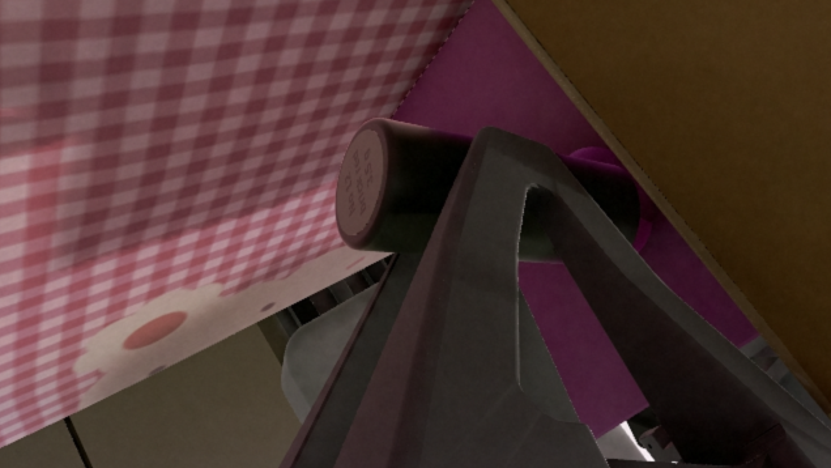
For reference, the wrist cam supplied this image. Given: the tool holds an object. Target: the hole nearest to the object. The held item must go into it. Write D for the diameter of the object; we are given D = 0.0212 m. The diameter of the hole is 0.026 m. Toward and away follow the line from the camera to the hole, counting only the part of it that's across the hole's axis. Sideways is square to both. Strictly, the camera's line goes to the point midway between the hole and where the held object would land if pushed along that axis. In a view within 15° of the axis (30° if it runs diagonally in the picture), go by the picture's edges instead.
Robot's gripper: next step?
Swing the object's back end 25 degrees toward the bottom of the picture and 5 degrees nearer to the camera, pivoting on its leading end. Shift the object 2.1 mm toward the top of the picture and 3.7 mm further from the camera. Then push it straight in.

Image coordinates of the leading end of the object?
(603, 214)

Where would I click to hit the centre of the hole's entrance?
(599, 205)

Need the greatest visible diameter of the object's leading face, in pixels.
102 px

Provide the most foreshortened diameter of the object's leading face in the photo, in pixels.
69 px

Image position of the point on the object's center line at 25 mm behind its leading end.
(505, 201)

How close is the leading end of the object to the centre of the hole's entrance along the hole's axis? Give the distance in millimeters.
5.4 mm

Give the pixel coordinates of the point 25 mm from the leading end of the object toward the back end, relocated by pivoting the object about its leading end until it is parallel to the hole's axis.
(530, 254)

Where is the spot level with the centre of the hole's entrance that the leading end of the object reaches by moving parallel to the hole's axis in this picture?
(616, 207)

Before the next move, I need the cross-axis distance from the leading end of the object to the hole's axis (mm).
4.2 mm
